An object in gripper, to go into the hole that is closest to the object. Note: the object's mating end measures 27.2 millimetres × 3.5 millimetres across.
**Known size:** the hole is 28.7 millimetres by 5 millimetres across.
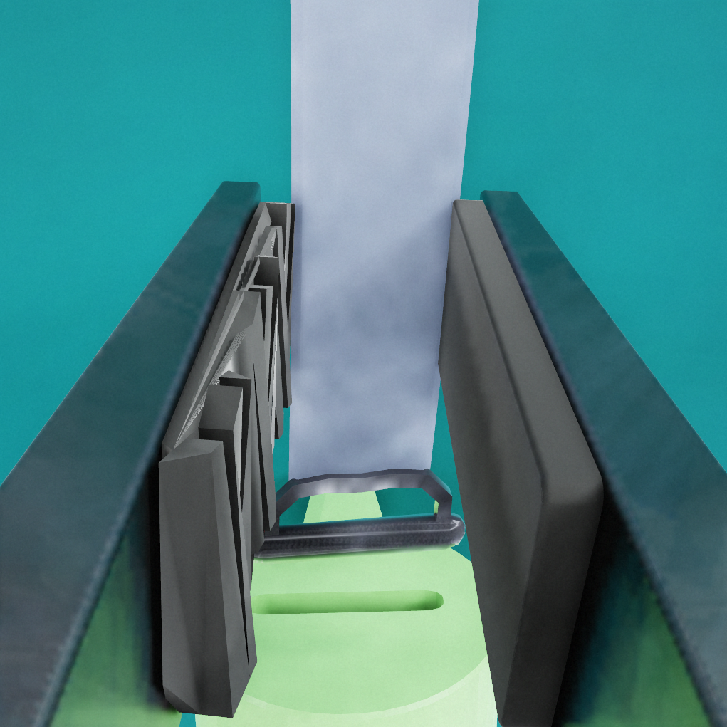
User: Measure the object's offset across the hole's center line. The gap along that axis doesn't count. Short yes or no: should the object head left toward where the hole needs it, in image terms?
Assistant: Yes
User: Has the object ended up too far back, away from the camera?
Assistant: No
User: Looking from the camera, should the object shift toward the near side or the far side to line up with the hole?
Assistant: Far side
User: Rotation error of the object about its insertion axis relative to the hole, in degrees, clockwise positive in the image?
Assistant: -4
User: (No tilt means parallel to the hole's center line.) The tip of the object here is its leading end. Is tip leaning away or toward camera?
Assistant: away
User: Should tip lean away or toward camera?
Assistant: toward
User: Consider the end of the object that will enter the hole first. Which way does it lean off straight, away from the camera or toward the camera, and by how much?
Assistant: Away from the camera, 10°
